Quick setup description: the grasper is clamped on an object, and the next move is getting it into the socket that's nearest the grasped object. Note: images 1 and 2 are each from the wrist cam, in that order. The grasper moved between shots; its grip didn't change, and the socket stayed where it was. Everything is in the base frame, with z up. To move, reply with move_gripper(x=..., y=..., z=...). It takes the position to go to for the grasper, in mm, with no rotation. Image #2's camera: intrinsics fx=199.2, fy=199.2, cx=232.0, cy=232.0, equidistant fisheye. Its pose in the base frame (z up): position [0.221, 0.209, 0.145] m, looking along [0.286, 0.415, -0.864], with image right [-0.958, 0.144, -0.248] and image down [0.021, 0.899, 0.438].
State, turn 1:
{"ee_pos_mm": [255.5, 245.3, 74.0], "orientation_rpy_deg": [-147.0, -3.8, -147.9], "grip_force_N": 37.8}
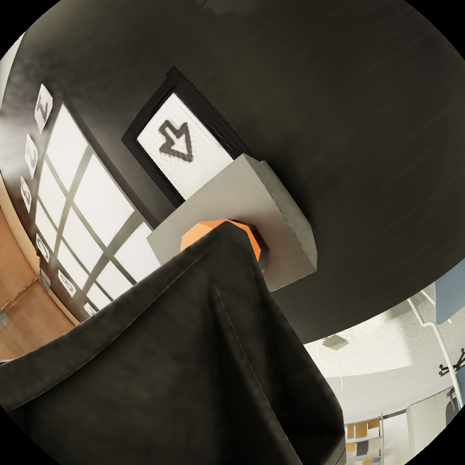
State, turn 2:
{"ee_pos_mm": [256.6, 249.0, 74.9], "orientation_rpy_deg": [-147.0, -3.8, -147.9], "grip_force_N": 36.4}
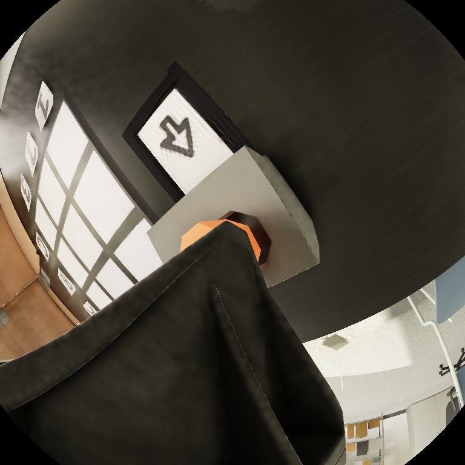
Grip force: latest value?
36.4 N
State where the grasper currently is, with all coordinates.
[256.6, 249.0, 74.9]
